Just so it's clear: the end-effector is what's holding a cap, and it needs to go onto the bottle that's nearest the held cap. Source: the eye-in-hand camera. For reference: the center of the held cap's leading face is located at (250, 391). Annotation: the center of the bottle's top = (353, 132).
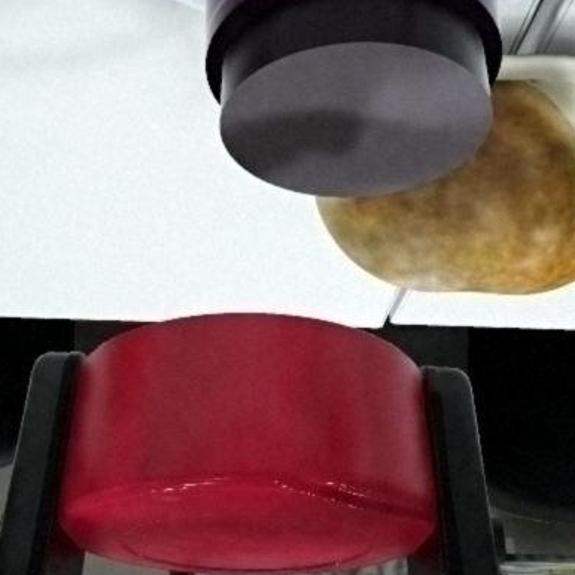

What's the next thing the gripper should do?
Tilt the cap's tail end 7° away from the camera, pivoting on its leading end. Shift the cap 16.0 mm right and 10.1 mm towards the camera. Then push it straight on.
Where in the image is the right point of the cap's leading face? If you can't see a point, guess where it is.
(421, 389)
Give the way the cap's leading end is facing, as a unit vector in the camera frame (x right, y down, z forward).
[0.01, -0.81, 0.58]
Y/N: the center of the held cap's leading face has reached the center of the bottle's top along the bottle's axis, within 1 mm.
No
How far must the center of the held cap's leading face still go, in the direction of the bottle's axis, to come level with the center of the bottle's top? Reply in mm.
38.3 mm
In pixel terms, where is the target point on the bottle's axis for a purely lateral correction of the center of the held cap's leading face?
(365, 371)
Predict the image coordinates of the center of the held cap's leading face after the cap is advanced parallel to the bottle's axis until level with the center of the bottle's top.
(255, 167)
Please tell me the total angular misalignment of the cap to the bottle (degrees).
7
